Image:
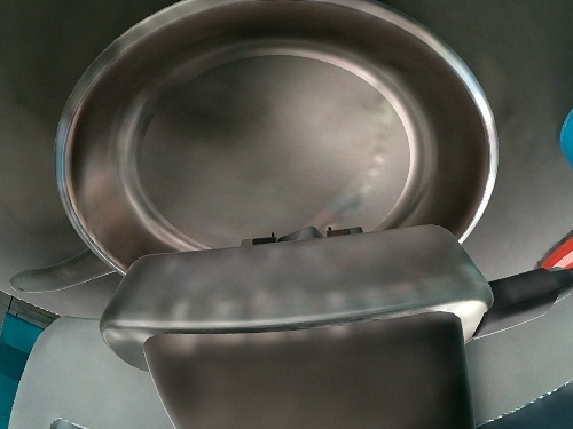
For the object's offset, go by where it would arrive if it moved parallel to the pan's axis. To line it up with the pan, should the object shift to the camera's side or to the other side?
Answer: the other side
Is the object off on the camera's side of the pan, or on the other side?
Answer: the camera's side
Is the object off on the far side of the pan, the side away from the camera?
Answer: No
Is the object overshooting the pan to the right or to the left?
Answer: right
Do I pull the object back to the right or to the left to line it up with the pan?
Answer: left
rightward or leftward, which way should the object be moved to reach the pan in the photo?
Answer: leftward
